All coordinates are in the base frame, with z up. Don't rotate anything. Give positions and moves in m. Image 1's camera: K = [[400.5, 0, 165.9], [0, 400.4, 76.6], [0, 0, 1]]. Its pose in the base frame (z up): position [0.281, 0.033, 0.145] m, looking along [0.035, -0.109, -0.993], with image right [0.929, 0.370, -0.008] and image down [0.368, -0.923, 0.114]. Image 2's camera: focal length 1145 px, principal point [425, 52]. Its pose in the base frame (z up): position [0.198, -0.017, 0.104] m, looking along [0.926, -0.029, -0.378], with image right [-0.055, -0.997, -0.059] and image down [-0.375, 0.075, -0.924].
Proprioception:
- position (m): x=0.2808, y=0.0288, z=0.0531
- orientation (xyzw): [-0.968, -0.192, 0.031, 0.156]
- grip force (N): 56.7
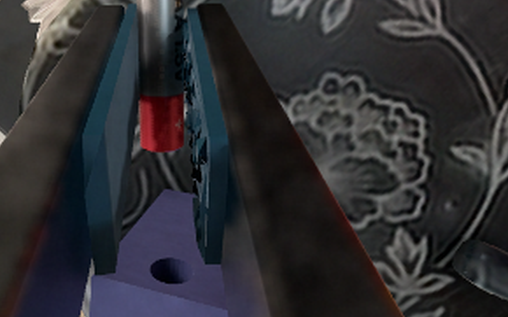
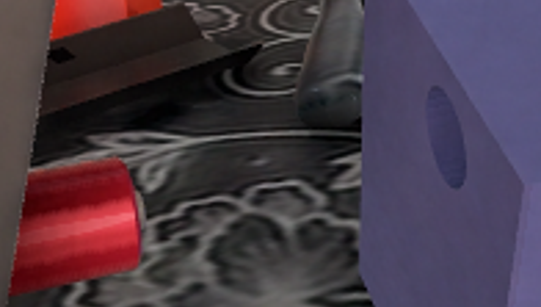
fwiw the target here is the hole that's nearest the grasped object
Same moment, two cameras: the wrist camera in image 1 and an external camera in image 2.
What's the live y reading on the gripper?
0.0288
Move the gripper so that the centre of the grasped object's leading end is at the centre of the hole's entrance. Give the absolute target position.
x=0.2946, y=0.0004, z=0.0511
